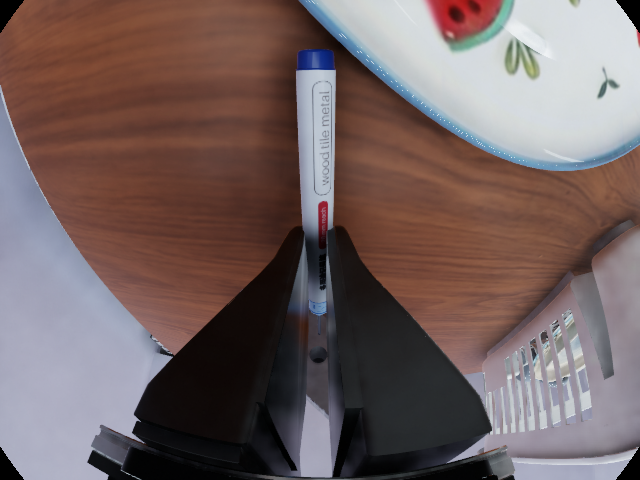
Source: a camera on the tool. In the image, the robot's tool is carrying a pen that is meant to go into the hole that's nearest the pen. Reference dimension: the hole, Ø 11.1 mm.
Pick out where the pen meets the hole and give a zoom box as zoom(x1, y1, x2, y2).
zoom(270, 280, 370, 380)
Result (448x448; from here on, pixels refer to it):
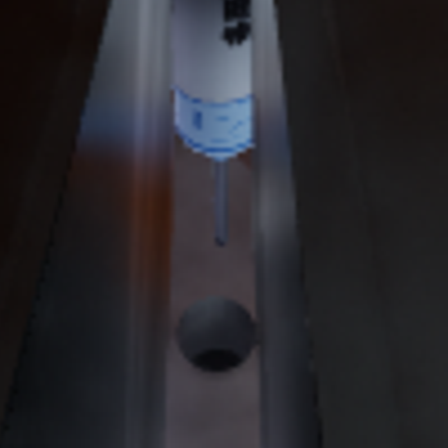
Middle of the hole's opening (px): x=216, y=334
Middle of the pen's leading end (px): x=221, y=243
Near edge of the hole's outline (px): x=217, y=371
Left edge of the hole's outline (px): x=176, y=334
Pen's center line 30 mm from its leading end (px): x=219, y=82
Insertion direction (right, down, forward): [0.00, 0.66, 0.75]
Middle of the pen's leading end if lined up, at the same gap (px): x=214, y=273
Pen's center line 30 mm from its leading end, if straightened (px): x=220, y=136
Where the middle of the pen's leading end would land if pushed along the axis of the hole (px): x=222, y=308

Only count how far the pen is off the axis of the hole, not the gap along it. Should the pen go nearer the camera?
Yes

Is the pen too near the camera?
No

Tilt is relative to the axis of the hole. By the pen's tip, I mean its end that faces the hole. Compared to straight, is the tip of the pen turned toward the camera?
Yes
